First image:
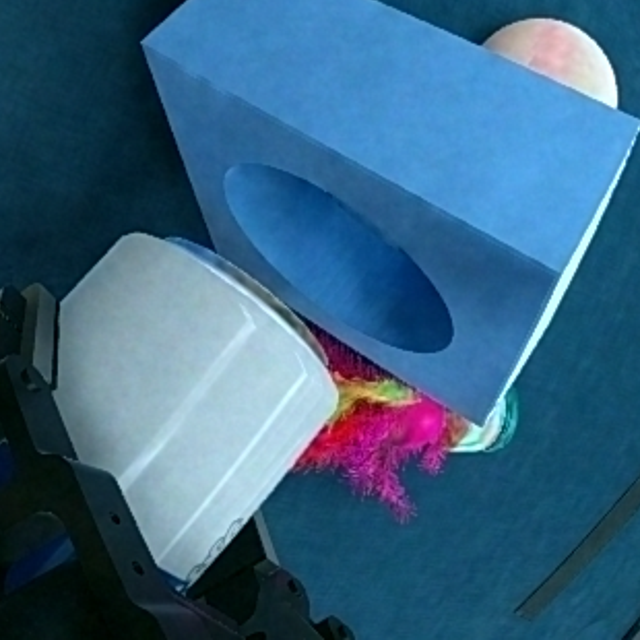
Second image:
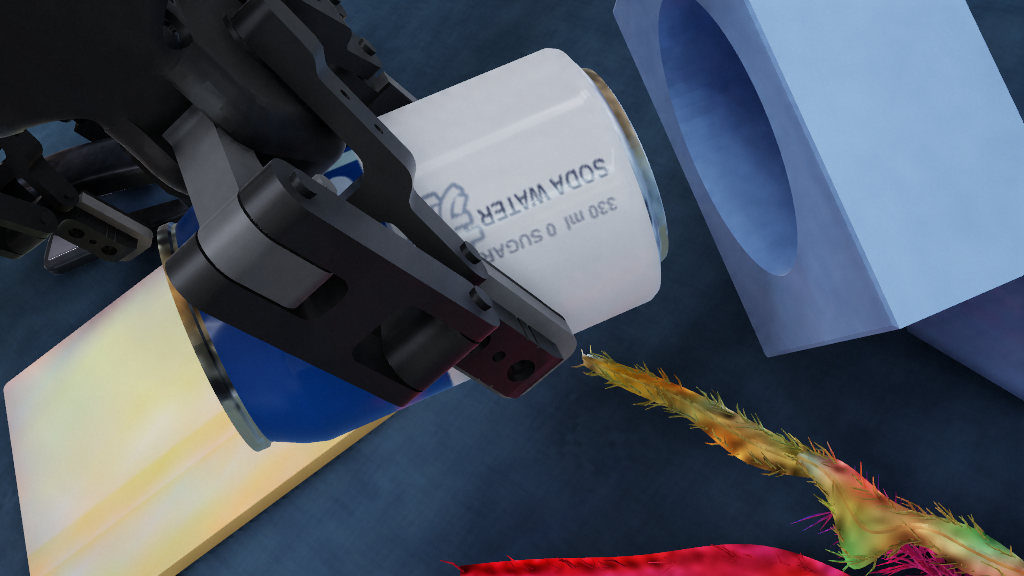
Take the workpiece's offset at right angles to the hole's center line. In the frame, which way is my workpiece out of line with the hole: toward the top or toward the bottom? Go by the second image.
top
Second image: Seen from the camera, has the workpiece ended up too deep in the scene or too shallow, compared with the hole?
Too deep
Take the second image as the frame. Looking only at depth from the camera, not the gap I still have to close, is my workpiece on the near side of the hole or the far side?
It's on the far side.
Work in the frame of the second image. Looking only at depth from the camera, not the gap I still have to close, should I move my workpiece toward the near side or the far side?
Toward the near side.
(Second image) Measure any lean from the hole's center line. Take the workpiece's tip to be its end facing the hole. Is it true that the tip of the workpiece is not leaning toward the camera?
Yes
